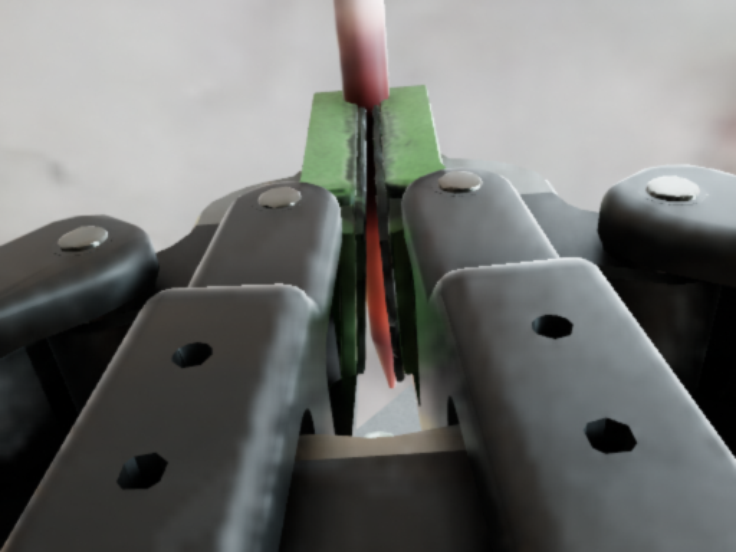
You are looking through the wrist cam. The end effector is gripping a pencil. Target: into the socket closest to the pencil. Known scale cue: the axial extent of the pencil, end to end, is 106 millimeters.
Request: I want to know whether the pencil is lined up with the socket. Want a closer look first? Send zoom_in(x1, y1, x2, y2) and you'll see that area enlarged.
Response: zoom_in(250, 262, 540, 552)
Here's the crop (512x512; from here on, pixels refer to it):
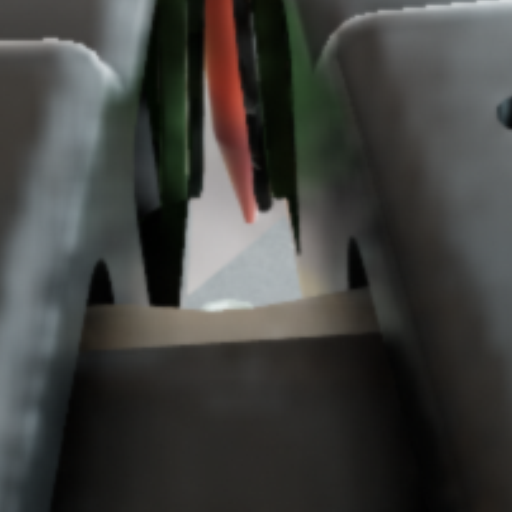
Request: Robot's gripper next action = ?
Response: Swing the pencil's tail end 8° right and 4° away from the camera, pivoting on its leading end. Shift the pencil 0.43 cm away from the camera. Then push it straight in.
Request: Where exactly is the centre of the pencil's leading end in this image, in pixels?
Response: (250, 221)
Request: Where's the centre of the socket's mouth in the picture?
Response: (230, 333)
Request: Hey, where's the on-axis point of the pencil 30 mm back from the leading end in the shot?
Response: (235, 48)
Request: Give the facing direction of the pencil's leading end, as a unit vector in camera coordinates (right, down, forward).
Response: [0.08, 0.75, 0.66]
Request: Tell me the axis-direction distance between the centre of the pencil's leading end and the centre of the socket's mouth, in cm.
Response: 2.91 cm
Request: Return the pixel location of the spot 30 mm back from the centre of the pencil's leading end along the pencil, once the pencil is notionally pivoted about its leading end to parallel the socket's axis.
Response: (275, 39)
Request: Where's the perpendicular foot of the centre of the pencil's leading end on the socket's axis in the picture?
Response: (248, 195)
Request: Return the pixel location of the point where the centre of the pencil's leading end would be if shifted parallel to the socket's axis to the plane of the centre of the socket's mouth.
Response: (231, 358)
